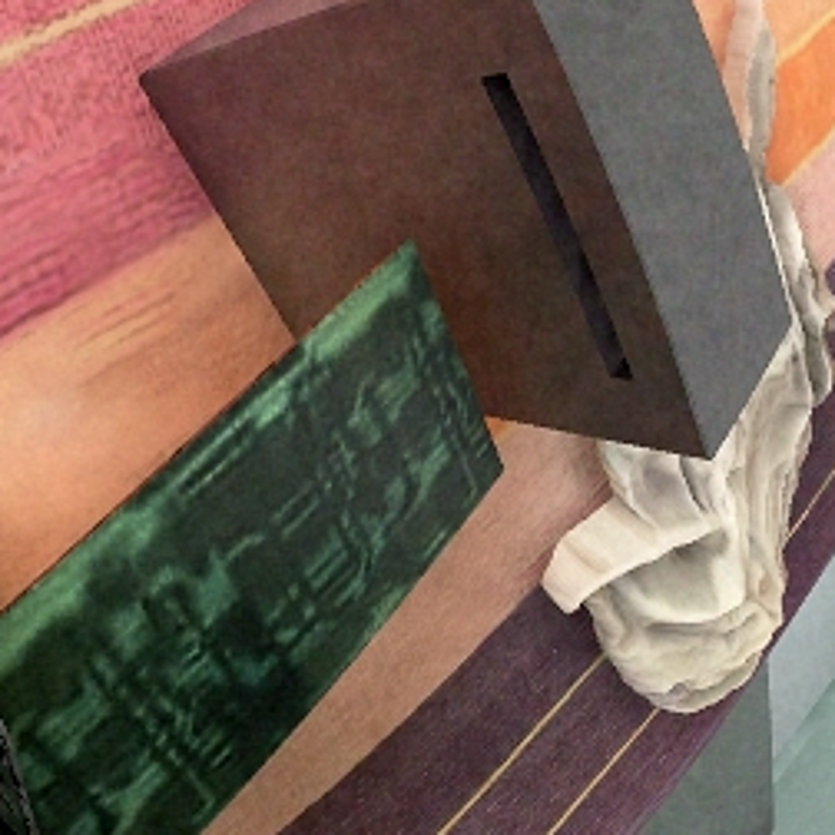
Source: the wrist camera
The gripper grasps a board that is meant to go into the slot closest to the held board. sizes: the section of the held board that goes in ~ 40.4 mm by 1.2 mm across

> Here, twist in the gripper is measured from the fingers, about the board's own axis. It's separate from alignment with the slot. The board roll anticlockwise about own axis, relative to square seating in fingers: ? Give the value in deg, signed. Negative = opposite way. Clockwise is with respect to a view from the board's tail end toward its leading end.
-1

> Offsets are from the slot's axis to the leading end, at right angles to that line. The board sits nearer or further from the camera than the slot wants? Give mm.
Further, 28.4 mm.

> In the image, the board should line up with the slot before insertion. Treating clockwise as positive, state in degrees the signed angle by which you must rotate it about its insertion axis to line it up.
-2°

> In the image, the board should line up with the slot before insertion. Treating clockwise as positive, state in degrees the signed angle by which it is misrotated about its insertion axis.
+2°

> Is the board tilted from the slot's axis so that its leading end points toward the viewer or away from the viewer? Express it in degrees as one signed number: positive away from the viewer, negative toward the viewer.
8

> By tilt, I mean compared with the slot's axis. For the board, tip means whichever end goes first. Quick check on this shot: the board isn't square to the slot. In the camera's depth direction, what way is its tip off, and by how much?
Away from the camera, 8°

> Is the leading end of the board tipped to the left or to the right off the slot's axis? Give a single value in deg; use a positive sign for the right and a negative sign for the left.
-1

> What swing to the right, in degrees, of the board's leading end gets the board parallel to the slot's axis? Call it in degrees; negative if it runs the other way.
1
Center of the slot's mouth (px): [565, 239]
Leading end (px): [460, 361]
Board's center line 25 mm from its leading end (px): [355, 481]
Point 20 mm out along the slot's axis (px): [467, 349]
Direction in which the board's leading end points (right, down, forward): [0.63, -0.55, 0.54]
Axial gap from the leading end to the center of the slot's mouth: 5.4 mm
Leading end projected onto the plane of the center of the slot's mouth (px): [482, 337]
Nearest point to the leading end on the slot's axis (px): [541, 266]
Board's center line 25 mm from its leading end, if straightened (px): [343, 486]
